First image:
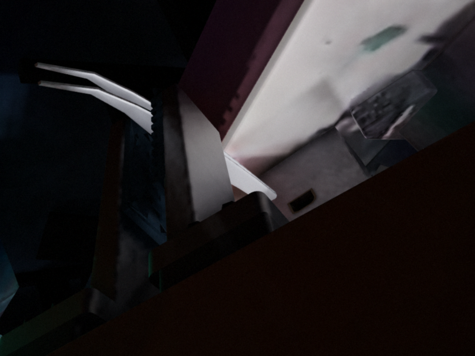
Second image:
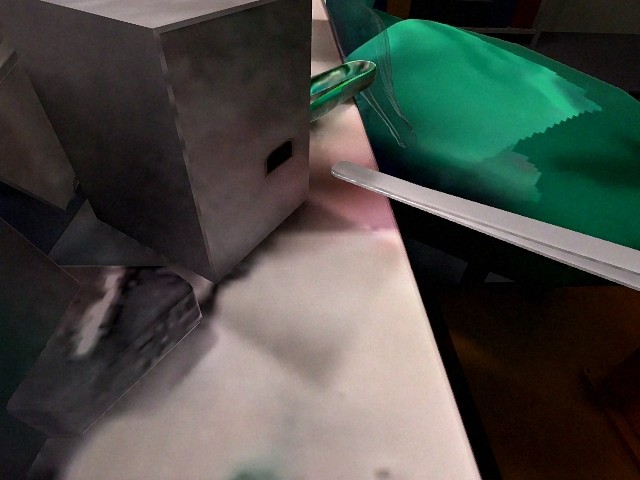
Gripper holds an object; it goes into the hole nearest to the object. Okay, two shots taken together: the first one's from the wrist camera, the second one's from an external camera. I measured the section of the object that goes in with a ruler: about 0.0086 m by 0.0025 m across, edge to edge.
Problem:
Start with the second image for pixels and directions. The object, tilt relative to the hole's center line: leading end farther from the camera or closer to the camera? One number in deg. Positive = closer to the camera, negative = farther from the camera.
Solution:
-1

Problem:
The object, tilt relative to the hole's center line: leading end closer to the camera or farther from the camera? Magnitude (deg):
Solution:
1° farther

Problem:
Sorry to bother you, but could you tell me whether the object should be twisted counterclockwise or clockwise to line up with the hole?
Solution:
Counterclockwise

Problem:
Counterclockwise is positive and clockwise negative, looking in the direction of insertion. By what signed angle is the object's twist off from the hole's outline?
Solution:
-6°

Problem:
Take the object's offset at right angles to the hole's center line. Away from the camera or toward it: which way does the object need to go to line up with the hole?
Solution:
toward

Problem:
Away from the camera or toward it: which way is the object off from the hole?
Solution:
away

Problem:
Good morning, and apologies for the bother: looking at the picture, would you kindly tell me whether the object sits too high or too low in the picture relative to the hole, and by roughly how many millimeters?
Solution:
Too high, by 2.6 mm

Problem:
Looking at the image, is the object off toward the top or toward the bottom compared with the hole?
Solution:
It's off toward the top of the image.

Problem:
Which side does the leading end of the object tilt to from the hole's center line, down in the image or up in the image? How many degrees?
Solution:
1° down
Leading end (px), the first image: x=270, y=198
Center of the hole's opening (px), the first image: x=302, y=201
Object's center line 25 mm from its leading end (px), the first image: x=247, y=183
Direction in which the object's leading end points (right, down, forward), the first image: [0.44, 0.28, 0.85]
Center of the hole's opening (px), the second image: x=279, y=156
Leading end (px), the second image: x=336, y=166
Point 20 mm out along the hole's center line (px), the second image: x=342, y=178
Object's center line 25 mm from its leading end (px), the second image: x=417, y=193
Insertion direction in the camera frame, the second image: [-0.86, -0.38, 0.35]
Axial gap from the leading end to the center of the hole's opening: 12.8 mm
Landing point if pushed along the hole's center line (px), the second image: x=299, y=153
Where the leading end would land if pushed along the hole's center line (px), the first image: x=281, y=206
